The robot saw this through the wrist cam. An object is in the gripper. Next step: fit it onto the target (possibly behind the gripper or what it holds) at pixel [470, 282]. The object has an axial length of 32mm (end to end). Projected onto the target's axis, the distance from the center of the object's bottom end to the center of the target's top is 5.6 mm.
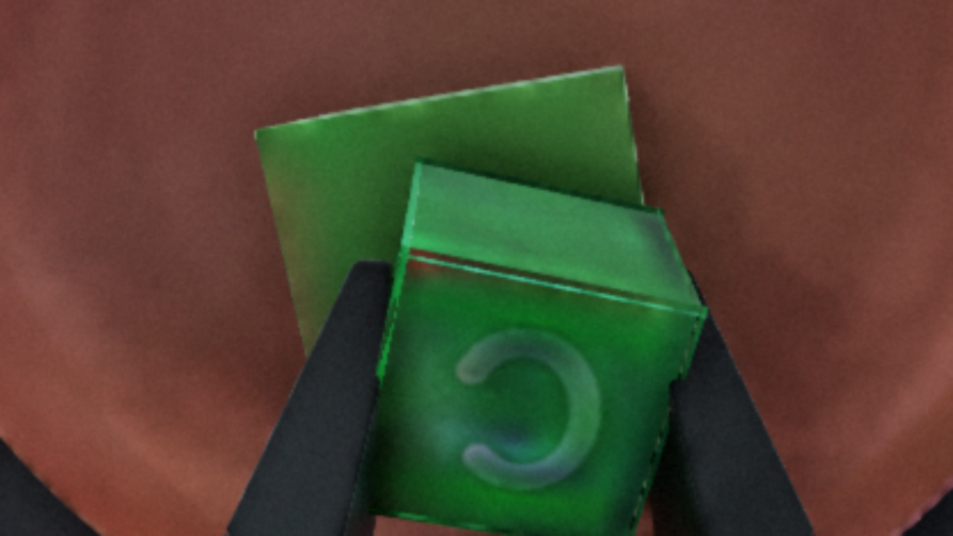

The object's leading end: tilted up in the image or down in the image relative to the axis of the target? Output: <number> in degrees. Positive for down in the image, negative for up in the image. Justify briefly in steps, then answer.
Leading end at (515, 293)
30 mm back along its center line: (523, 405)
If it were straight, that would be at (491, 362)
The difference has a component of 44.5 px down in the image
At about 8.96 px/mm, that's 44.5 / 8.96 = 5.0 mm
Its back end leans asin(5.0 / 30) = 10° that way, so its leading end points up in the image
=> -10
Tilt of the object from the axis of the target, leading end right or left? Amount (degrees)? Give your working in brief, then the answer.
Leading end at (515, 293)
30 mm back along its center line: (523, 405)
If it were straight, that would be at (491, 362)
The difference has a component of 30.2 px right
At about 9.43 px/mm, that's 30.2 / 9.43 = 3.2 mm
Its back end leans asin(3.2 / 30) = 6° that way, so its leading end points left
=> left, 6 degrees
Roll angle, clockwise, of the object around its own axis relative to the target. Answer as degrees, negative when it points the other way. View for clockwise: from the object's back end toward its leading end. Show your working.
Across its leading end, its midline runs from (394, 269) to (631, 316)
Matched to the target, that would run from (395, 315) to (634, 272)
So it's rolled about 23° clockwise
=> 23
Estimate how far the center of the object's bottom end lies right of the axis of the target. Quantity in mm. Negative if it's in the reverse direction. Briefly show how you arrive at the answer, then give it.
Leading end at (515, 293), target at (470, 282)
Gap along the axis ≈ 5.6 mm
Pushed straight on, it lands at (518, 283)
Its miss has a component of 48.2 px right
Scale that way ≈ 7.35 px/mm
Offset = 48.2 / 7.35 = 6.6 mm
=> 6.6
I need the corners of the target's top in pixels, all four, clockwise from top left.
(249, 129), (623, 68), (677, 425), (332, 475)
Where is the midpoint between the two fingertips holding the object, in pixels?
(506, 281)
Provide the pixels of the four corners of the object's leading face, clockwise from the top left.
(417, 153), (663, 207), (601, 417), (372, 376)
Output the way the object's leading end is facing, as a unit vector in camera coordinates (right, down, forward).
[-0.09, -0.42, 0.90]
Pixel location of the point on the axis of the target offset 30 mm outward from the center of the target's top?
(437, 345)
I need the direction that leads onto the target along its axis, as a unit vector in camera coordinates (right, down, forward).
[0.02, -0.26, 0.97]
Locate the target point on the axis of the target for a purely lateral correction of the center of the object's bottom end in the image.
(465, 292)
